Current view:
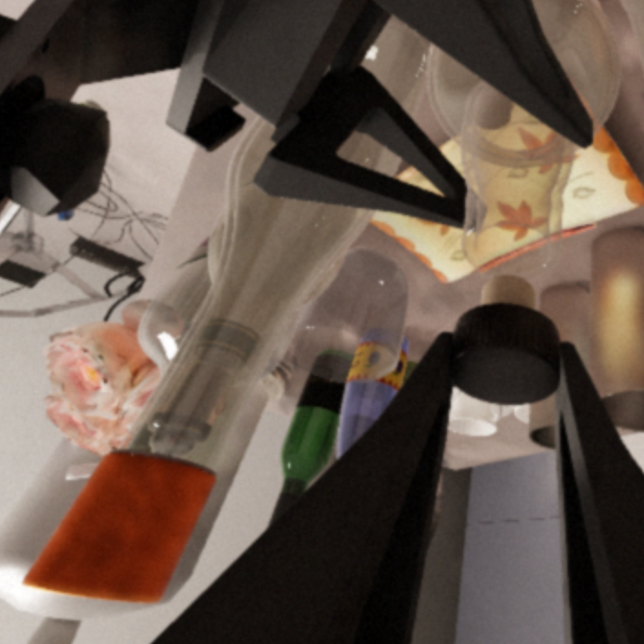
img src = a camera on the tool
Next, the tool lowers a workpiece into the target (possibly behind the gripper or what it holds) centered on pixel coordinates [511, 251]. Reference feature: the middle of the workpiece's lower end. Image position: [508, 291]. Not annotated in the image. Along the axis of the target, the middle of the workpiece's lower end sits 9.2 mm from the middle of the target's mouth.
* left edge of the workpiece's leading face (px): [482, 289]
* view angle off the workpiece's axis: 50 degrees
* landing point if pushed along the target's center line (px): [510, 265]
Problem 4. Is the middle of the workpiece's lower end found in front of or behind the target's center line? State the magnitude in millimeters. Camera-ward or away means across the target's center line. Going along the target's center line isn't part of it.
behind, 6.9 mm
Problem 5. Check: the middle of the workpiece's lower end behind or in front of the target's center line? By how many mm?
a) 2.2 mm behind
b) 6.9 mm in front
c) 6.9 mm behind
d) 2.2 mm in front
c
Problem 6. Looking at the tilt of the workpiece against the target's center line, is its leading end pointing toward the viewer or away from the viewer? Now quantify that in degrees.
away, 6 degrees
